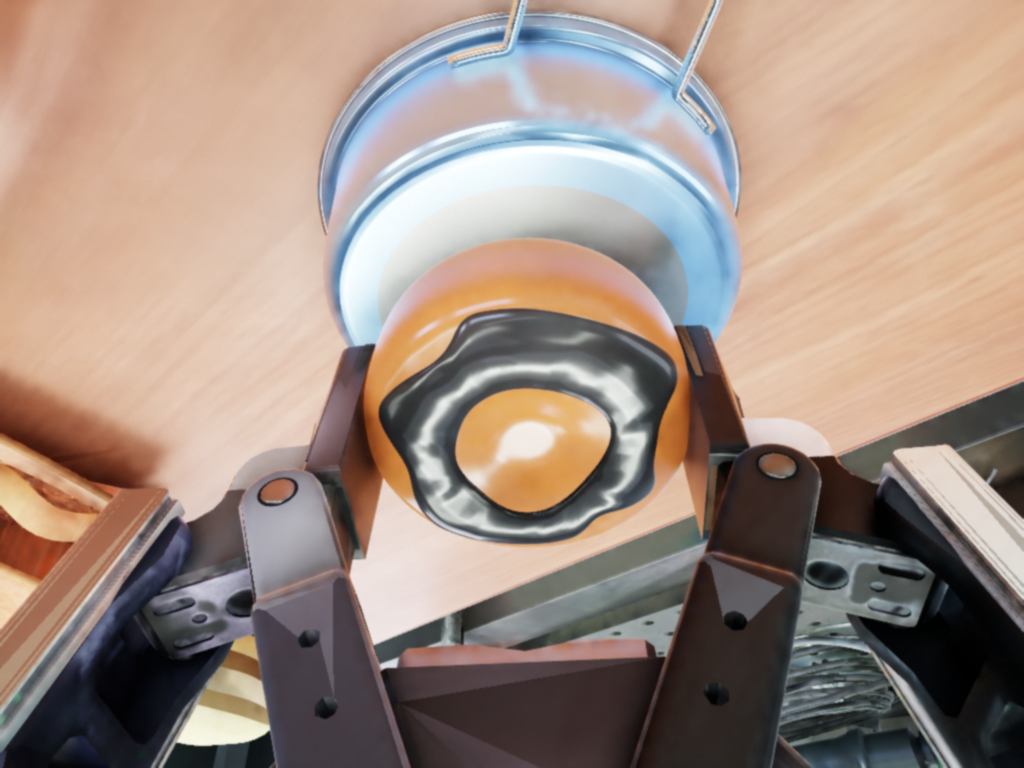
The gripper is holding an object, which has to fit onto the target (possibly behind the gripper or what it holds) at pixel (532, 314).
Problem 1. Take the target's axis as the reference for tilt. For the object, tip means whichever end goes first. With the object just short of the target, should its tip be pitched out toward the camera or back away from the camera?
Out toward the camera
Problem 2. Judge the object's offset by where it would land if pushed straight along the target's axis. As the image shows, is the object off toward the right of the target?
No
